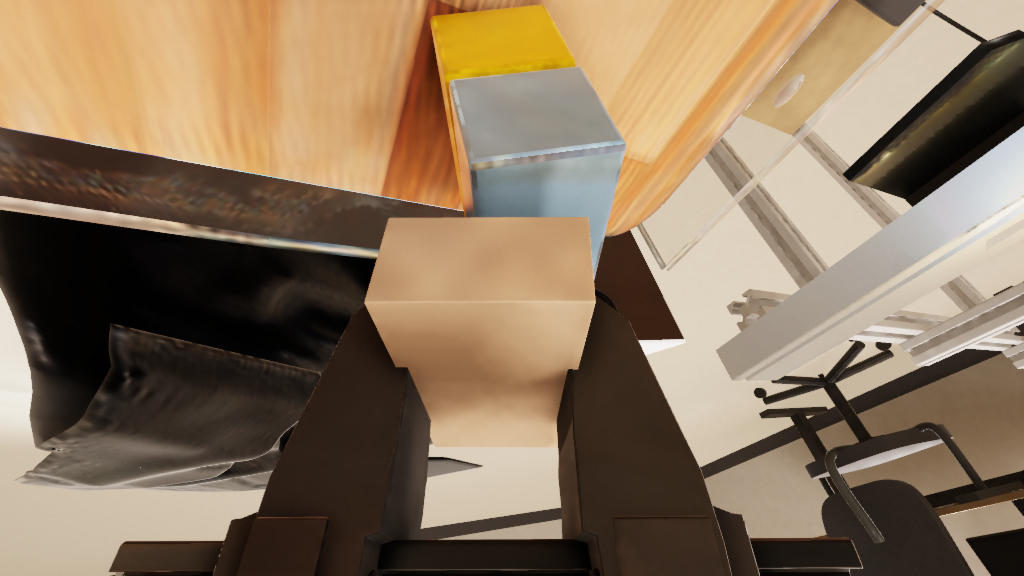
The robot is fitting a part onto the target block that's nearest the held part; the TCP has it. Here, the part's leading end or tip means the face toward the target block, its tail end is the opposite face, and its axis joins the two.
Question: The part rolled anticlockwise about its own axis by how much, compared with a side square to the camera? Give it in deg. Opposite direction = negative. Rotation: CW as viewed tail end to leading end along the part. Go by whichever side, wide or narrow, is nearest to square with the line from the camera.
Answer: 3
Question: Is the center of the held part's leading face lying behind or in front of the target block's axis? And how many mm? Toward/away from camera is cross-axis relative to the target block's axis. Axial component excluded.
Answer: 4.6 mm in front
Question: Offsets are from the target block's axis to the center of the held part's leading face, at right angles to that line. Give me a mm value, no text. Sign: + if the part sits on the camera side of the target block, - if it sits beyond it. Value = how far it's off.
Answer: 4.6
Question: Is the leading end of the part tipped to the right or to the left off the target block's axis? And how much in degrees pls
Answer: 12 degrees right
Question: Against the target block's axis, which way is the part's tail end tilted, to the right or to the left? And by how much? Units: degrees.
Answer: 12 degrees left
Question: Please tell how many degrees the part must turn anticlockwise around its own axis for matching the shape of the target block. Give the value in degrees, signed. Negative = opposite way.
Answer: 0
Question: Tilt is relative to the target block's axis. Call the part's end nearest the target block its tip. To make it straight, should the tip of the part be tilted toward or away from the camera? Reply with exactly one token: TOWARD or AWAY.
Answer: TOWARD
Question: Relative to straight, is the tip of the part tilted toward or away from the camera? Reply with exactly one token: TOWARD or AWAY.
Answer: AWAY
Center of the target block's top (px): (542, 263)
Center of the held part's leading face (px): (495, 324)
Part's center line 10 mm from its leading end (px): (494, 370)
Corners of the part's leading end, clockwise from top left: (387, 215), (589, 215), (556, 386), (442, 386)
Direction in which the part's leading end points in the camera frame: [0.01, -0.80, 0.59]
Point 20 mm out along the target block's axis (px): (566, 339)
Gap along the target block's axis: 15.2 mm
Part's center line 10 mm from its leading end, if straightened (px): (505, 369)
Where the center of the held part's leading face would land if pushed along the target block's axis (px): (483, 266)
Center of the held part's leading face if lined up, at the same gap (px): (560, 319)
